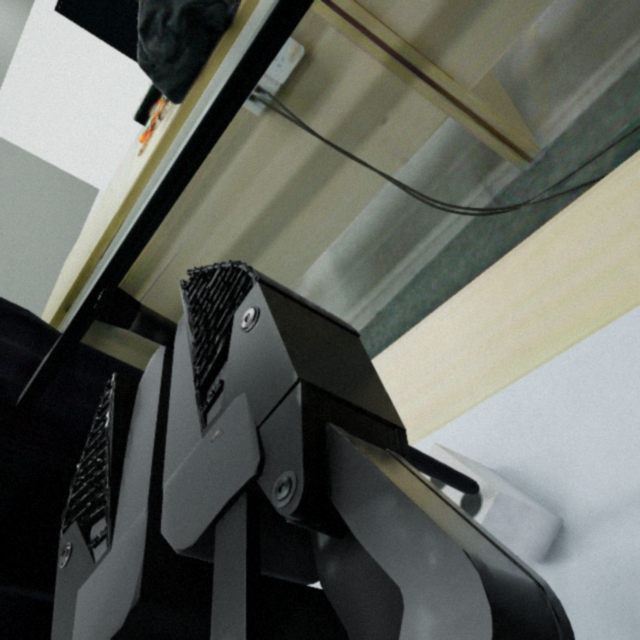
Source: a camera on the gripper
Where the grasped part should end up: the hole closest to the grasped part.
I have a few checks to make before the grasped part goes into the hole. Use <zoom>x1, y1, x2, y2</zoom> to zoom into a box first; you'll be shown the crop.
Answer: <zoom>420, 430, 540, 550</zoom>
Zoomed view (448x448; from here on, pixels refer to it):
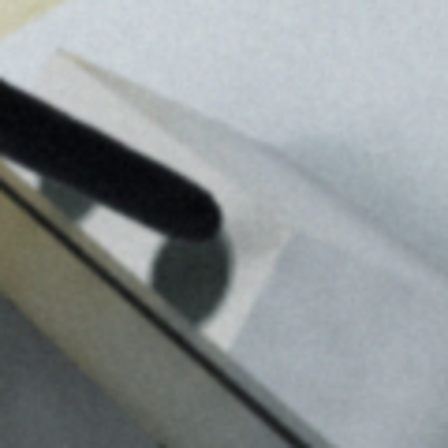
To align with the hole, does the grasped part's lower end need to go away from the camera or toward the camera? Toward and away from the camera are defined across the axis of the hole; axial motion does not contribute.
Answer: Away
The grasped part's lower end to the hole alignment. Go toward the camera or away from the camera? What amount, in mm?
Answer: Away, 3.6 mm
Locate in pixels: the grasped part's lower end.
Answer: (213, 225)
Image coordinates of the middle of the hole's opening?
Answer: (189, 275)
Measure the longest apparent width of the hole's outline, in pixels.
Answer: 105 px
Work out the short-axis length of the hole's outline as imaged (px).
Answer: 75 px
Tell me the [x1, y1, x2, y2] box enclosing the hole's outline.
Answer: [151, 224, 228, 327]
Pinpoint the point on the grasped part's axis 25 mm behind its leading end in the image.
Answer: (37, 135)
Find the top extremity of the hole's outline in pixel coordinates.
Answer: (207, 225)
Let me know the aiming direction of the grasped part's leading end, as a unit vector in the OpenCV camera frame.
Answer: [0.77, 0.46, 0.44]
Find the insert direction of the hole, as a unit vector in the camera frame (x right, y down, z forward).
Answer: [0.81, 0.42, 0.42]
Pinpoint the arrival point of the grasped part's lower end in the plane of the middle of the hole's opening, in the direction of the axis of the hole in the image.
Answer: (232, 233)
